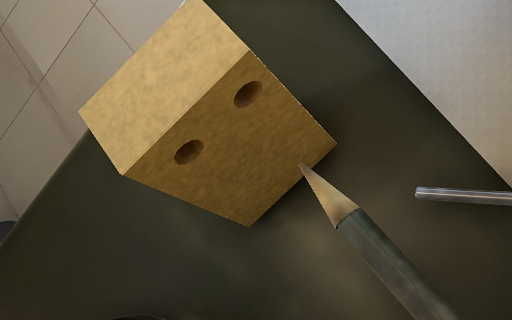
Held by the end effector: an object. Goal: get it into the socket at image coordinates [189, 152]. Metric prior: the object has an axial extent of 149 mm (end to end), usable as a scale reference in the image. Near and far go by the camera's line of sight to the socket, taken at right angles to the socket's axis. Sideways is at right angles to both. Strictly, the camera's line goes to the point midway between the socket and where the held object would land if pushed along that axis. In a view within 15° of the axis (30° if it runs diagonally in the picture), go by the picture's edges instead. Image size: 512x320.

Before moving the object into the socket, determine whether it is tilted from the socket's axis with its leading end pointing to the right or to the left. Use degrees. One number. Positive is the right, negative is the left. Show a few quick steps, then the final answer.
Leading end at (300, 163)
30 mm back along its center line: (395, 269)
If it were straight, that would be at (393, 267)
The difference has a component of 1.3 px to the right
At about 5.06 px/mm, that's 1.3 / 5.06 = 0.3 mm
Its back end leans asin(0.3 / 30) = 1° that way, so its leading end points to the left
So: -1
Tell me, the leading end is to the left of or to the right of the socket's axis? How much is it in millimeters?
Right, 17.5 mm
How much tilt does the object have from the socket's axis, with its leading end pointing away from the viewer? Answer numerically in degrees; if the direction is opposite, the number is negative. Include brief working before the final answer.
If it were straight, the object would be seen about 65° from end-on
It's seen about 71° from end-on
Its back end leans 71 - 65 = 6° away from the viewer, so its leading end points toward the viewer
So: -6
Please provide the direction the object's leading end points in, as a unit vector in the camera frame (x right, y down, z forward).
[-0.61, -0.70, 0.37]
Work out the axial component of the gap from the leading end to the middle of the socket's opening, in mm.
19.3 mm
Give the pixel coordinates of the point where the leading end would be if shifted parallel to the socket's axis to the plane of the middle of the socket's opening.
(249, 107)
